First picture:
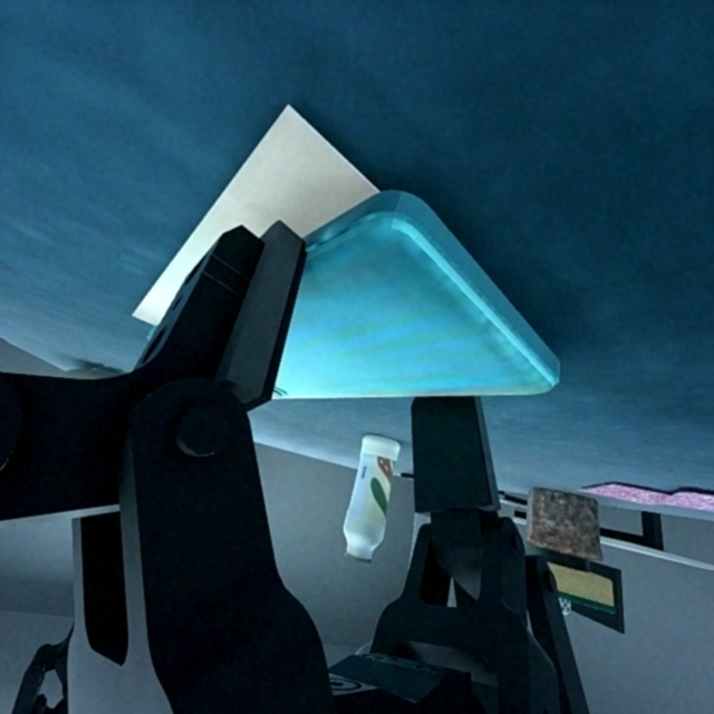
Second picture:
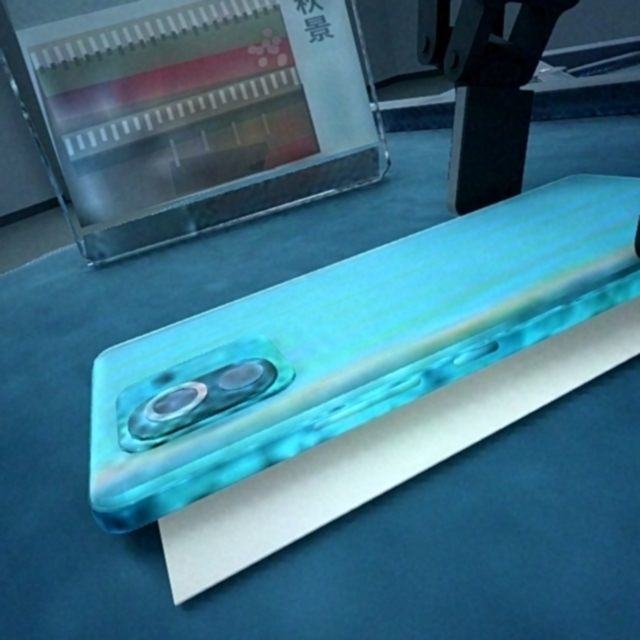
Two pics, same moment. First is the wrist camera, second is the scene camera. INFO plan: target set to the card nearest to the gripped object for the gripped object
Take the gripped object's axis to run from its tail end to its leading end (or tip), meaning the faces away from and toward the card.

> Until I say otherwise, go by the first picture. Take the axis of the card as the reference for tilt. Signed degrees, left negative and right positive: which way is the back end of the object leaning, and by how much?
-4°
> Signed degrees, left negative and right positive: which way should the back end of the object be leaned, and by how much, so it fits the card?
+4°
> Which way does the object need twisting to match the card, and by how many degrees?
Counterclockwise, 2°
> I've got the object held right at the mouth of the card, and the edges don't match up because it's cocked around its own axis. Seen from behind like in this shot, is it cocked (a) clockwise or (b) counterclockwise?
a
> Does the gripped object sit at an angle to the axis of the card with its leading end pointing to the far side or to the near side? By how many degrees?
0°
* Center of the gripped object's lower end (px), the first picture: (292, 342)
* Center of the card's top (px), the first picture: (294, 332)
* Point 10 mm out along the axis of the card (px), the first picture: (286, 356)
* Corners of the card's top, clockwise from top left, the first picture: (266, 64), (552, 358), (300, 388), (130, 316)
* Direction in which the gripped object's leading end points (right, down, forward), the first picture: [0.28, -0.88, 0.38]
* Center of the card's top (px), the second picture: (417, 321)
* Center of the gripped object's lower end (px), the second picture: (416, 307)
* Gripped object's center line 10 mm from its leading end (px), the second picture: (408, 270)
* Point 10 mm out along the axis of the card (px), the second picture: (411, 285)
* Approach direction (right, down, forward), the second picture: [0.23, 0.87, 0.44]
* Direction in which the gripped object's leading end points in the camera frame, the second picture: [0.27, 0.88, 0.39]
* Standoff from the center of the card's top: 4.2 mm
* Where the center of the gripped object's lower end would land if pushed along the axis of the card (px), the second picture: (419, 321)
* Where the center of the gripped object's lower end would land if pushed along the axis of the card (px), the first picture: (296, 332)
